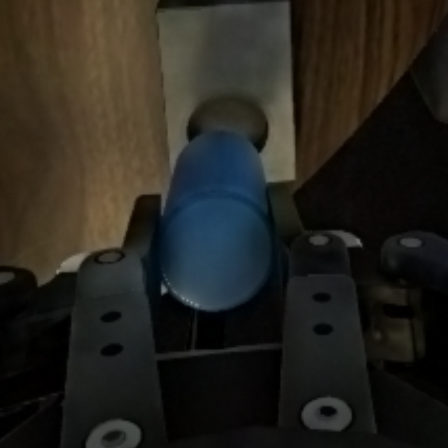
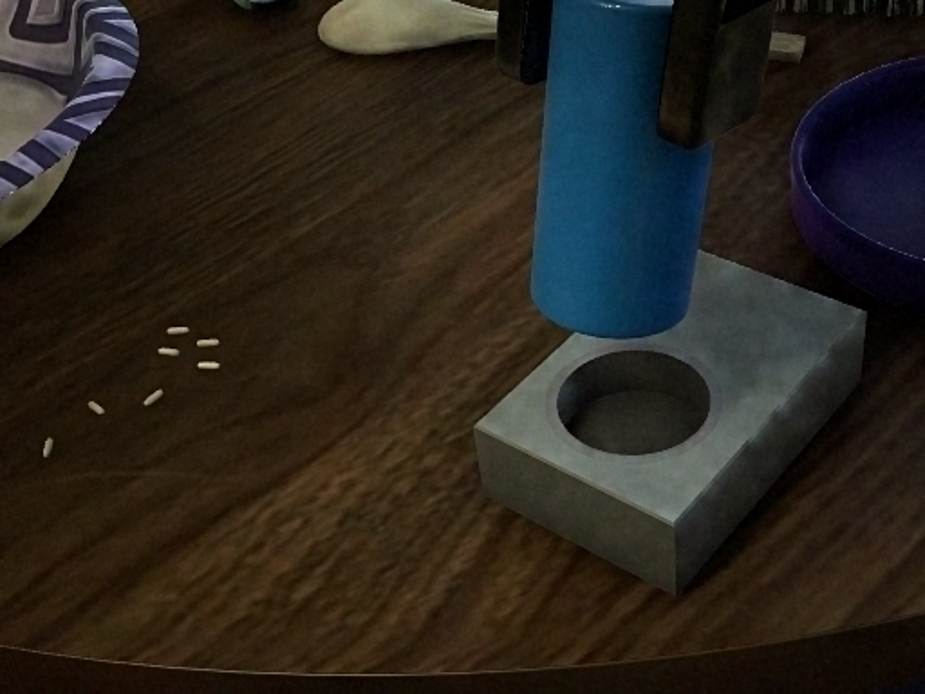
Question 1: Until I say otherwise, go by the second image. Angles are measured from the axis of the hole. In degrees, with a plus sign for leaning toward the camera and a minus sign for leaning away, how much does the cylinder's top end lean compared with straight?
-9°

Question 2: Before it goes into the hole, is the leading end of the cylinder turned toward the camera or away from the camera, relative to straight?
toward

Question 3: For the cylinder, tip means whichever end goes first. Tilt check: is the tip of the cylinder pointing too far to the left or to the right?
left

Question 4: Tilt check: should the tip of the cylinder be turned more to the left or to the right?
right

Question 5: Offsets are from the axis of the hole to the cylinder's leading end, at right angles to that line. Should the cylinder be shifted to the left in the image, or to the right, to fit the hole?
It should be shifted to the right.

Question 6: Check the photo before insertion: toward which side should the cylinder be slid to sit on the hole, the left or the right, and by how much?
The right, 3 mm

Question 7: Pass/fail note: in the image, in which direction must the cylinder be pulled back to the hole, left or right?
Right
